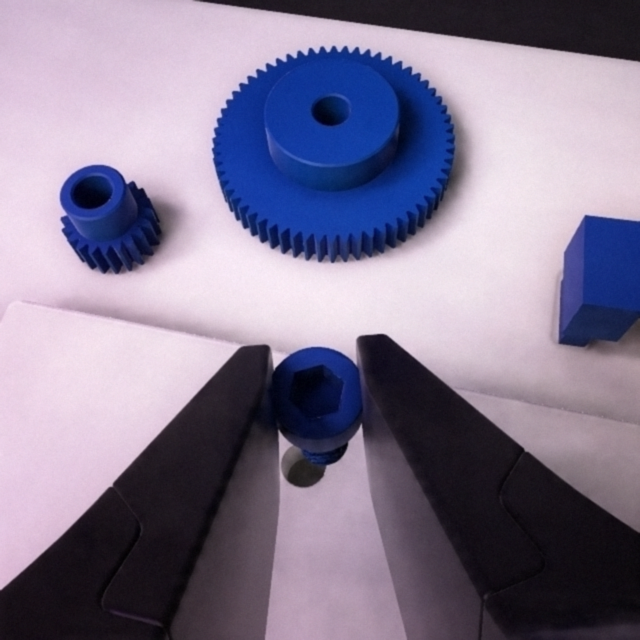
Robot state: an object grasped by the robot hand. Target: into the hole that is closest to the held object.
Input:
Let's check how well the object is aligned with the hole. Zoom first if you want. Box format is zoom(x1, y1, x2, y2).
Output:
zoom(210, 340, 410, 540)
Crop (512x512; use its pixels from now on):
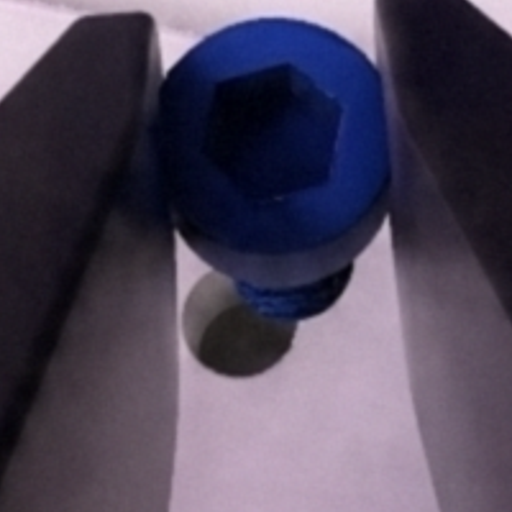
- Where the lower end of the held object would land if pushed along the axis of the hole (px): (303, 343)
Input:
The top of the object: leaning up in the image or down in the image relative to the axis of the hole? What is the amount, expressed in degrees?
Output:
Down, 1 deg
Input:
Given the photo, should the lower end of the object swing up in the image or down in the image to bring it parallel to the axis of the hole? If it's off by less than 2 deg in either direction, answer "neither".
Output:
neither
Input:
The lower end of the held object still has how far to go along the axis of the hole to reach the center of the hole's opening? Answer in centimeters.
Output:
Can't tell exactly from nearly end-on: about 2 to 3.5 cm. A look from the side would settle it.
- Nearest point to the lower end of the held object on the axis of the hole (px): (214, 230)
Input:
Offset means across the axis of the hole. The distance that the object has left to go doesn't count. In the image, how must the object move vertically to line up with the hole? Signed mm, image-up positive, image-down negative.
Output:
+2 mm
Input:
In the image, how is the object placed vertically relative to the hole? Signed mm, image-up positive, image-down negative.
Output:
-2 mm
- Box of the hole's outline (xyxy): [183, 263, 296, 376]
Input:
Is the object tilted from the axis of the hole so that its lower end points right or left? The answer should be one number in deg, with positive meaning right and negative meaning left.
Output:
0
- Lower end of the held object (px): (291, 259)
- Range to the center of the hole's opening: 14.5 cm
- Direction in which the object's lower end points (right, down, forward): [0.04, 0.39, 0.92]
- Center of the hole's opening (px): (240, 319)
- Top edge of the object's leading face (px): (291, 197)
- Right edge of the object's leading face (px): (354, 258)
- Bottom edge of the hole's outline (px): (239, 376)
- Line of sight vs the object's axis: 13 deg
